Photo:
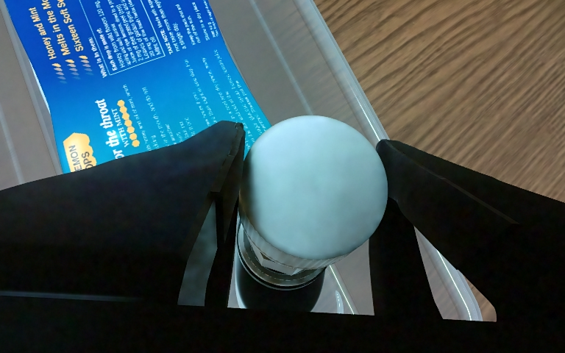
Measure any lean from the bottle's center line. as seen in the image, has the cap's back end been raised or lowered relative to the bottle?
it's been lowered.
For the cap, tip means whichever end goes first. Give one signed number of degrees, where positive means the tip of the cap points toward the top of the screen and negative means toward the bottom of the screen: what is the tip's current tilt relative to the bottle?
3
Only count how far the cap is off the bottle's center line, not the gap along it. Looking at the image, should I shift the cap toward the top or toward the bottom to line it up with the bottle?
Shift it toward the top of the image.
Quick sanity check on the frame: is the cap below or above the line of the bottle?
Below
